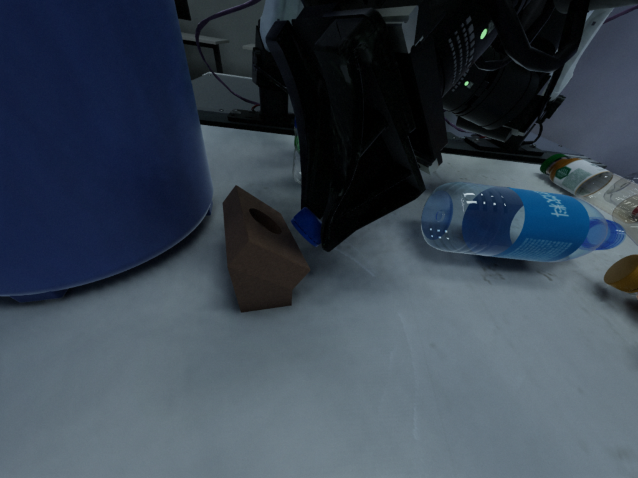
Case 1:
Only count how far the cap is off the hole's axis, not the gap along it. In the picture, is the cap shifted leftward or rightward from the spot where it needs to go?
It's shifted rightward.

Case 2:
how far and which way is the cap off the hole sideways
28 mm right

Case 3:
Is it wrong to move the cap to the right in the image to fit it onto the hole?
Yes

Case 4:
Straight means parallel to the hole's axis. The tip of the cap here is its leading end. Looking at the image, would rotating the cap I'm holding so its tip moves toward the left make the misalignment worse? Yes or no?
Yes

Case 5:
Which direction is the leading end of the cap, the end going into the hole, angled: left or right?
left

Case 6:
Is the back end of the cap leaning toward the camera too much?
No

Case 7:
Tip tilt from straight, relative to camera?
4° toward the camera.

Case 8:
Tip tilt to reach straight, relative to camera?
4° away from the camera.
